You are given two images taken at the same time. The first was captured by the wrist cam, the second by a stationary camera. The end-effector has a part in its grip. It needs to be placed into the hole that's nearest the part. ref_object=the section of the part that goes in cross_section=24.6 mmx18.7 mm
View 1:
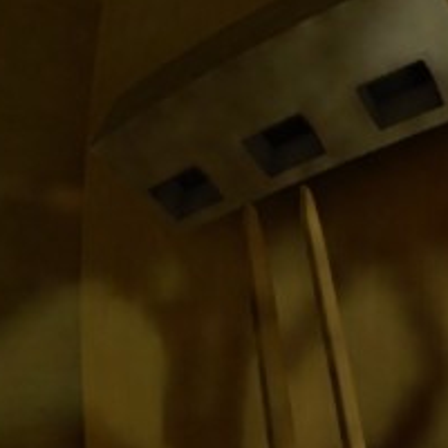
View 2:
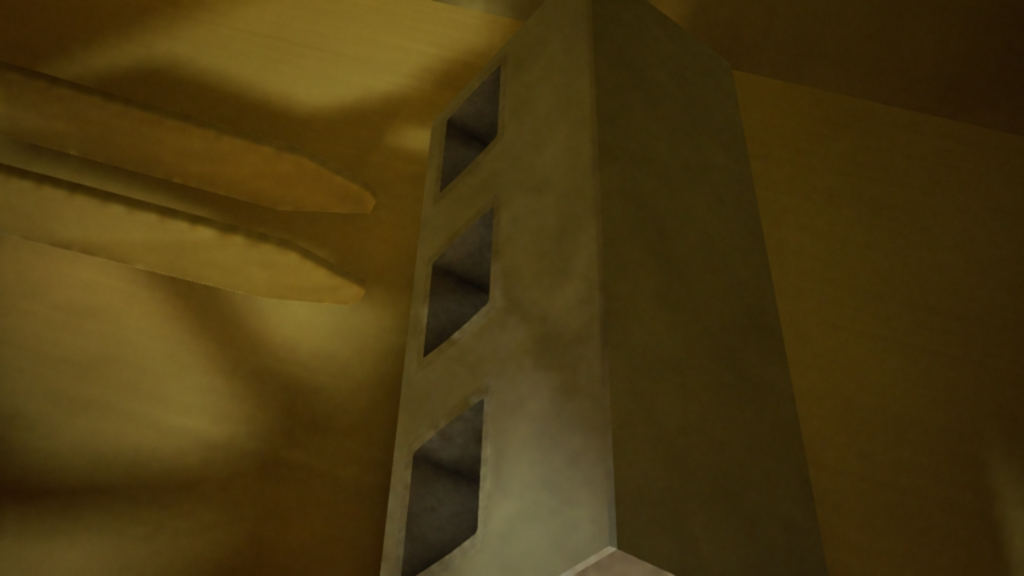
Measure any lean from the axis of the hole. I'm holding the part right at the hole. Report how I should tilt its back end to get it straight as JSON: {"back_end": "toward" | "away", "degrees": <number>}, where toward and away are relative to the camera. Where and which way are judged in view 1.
{"back_end": "toward", "degrees": 9}
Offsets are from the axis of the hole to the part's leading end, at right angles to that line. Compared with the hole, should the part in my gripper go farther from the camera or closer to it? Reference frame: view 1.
It should go closer to the camera.
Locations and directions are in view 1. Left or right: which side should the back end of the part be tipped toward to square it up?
Left
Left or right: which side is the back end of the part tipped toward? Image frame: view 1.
Right
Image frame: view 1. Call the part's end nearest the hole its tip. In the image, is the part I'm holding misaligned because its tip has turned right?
No
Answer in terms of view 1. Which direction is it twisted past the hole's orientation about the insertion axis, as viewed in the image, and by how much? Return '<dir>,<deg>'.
clockwise,9
